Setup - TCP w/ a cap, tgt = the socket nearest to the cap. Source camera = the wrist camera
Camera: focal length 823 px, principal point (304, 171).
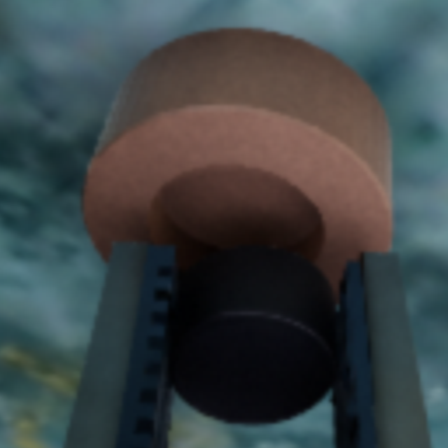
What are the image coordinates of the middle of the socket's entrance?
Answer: (236, 230)

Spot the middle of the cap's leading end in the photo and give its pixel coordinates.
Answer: (254, 306)

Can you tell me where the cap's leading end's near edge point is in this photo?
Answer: (263, 243)

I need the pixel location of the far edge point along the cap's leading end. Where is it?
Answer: (246, 361)

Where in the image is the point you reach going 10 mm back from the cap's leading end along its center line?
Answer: (253, 353)

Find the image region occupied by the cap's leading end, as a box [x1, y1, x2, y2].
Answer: [172, 243, 335, 361]

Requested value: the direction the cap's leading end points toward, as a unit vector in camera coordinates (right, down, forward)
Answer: [-0.03, -0.57, 0.82]

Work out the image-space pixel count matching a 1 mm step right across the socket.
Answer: 6.1

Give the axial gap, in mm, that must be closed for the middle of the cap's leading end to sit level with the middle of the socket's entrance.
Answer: 10.2 mm

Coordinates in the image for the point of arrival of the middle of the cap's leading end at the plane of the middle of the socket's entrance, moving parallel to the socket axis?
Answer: (261, 258)

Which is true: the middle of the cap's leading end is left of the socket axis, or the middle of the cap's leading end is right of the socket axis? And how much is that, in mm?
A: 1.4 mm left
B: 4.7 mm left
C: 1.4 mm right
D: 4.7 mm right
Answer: D

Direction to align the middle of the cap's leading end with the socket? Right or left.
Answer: left

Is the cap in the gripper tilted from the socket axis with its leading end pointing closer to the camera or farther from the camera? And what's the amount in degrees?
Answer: farther, 8 degrees

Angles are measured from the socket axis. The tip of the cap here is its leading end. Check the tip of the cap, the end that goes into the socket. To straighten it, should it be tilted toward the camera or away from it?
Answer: Toward the camera

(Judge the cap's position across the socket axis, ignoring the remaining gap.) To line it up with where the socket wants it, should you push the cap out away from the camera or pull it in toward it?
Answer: Pull in

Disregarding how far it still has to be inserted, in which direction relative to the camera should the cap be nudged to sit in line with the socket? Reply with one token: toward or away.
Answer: toward
